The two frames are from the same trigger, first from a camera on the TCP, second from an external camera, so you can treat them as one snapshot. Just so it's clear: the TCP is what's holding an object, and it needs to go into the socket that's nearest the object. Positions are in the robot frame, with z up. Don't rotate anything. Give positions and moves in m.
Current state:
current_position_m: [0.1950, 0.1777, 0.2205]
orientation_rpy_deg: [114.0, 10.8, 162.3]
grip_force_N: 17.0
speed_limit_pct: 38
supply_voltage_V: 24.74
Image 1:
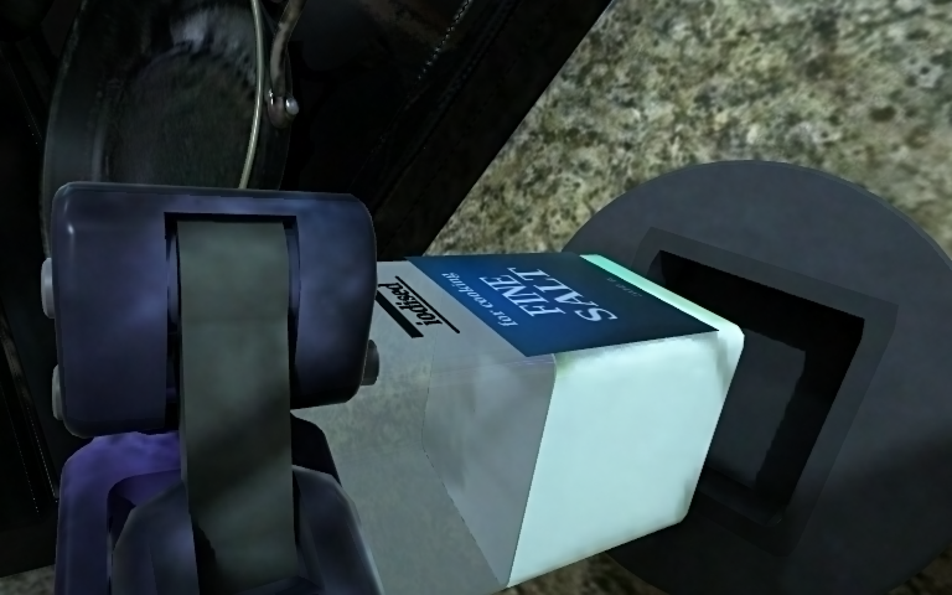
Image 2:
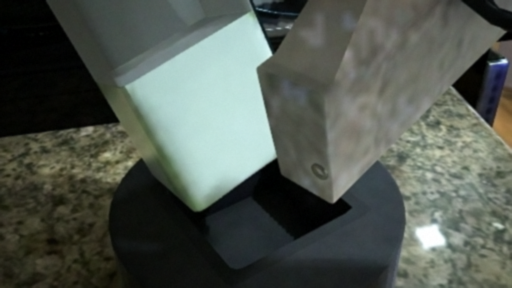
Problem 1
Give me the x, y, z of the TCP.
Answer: [0.1950, 0.1777, 0.2205]
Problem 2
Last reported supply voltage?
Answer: 24.74 V
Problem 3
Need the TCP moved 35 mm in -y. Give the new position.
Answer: [0.1950, 0.1427, 0.2205]
